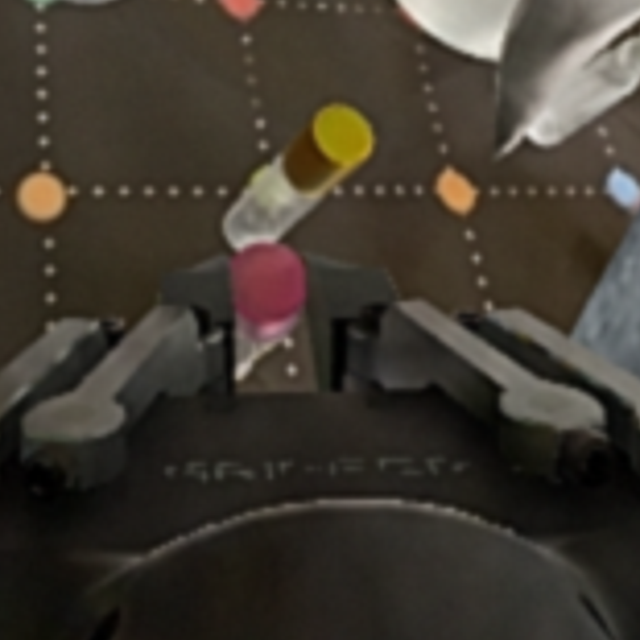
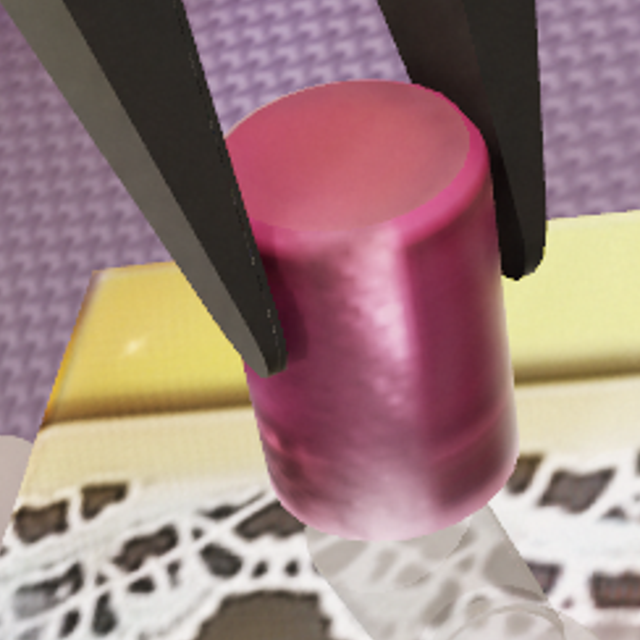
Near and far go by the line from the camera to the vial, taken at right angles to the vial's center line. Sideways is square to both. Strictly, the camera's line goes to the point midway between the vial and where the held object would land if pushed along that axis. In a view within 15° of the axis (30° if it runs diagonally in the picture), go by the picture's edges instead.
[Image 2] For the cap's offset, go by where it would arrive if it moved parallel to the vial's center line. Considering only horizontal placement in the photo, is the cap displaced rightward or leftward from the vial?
It's displaced rightward.
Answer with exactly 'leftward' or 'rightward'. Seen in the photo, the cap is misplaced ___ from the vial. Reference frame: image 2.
rightward
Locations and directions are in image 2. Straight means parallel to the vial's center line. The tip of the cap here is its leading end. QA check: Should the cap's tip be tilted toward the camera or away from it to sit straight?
The tip should be tilted 4° away from the camera.
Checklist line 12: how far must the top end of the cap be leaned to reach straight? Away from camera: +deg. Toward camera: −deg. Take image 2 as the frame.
-4°
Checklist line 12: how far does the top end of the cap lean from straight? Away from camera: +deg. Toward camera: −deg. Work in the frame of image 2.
4°
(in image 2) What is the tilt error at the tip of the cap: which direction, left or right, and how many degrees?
Left, 18°
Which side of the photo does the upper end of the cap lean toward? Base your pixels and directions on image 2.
The right.
